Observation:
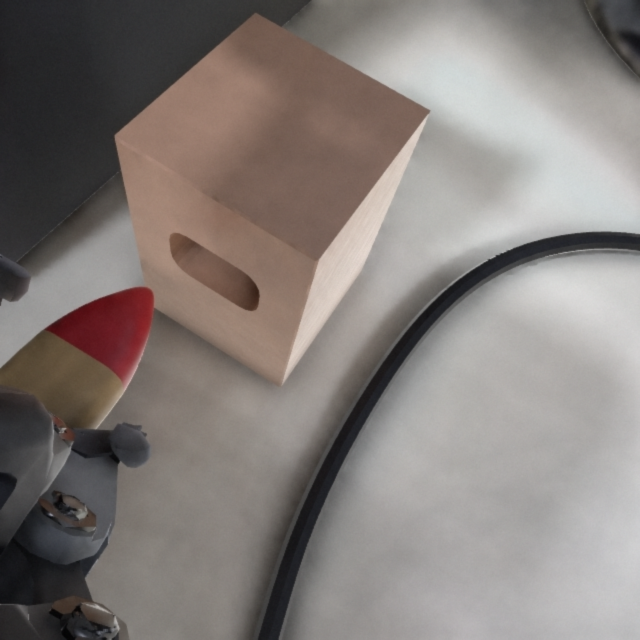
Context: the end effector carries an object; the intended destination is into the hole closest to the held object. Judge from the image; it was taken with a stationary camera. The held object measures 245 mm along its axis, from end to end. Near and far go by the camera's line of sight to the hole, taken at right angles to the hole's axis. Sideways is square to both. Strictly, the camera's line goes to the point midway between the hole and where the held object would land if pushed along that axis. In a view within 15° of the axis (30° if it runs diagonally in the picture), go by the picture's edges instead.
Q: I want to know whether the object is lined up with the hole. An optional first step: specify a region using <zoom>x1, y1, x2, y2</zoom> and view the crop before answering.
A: <zoom>0, 150, 350, 500</zoom>
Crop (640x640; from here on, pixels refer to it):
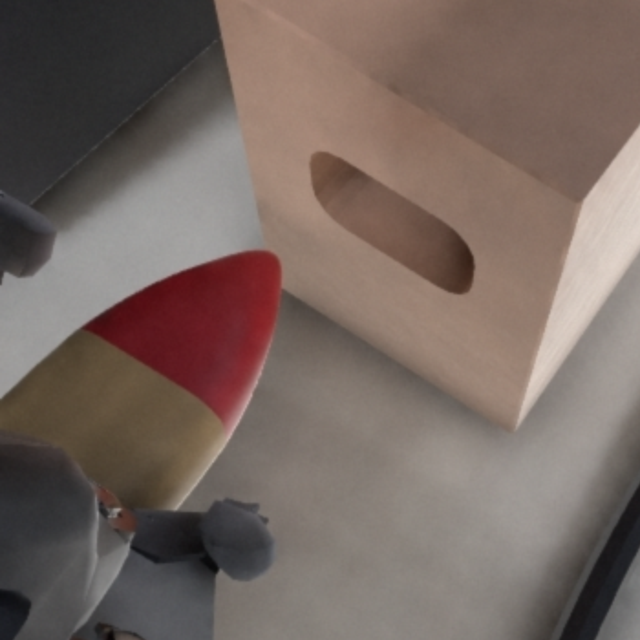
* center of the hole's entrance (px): [391, 225]
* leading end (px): [272, 257]
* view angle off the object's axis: 65°
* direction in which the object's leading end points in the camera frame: [0.47, -0.70, 0.54]
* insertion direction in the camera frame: [0.51, -0.73, 0.46]
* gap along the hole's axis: 0.016 m
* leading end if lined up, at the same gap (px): [325, 302]
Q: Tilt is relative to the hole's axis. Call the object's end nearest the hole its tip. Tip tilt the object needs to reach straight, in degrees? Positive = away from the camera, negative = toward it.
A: -5°
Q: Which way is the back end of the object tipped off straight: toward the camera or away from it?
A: The back end is tipped toward the camera.
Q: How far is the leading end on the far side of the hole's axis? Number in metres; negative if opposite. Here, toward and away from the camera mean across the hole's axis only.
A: 0.000
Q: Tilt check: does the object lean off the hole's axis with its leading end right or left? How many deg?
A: 0°
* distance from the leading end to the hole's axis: 0.010 m
